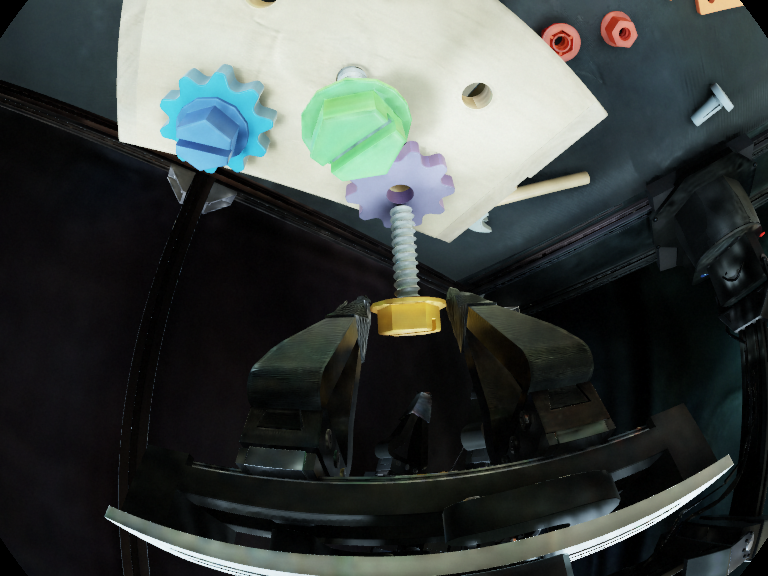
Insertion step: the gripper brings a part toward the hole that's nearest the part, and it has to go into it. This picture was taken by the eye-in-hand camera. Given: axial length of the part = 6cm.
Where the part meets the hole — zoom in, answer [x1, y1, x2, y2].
[310, 130, 470, 290]
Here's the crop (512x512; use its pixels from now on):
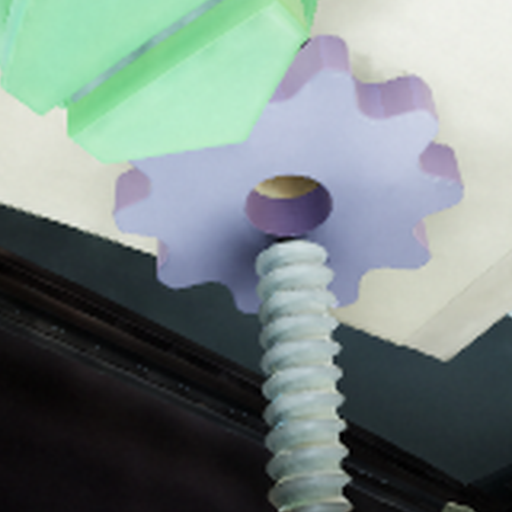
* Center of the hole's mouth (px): (288, 206)
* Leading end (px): (290, 255)
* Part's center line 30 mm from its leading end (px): (304, 442)
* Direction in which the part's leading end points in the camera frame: [-0.04, -0.97, 0.24]
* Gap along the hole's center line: 6.2 mm
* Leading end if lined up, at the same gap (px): (291, 235)
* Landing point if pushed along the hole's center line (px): (288, 226)

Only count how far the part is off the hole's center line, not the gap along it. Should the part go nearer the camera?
Yes

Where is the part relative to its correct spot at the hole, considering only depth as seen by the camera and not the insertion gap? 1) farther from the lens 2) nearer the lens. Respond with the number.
1

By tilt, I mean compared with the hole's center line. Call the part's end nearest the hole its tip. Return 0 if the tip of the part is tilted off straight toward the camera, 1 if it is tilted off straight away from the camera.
0
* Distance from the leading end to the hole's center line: 4.4 mm
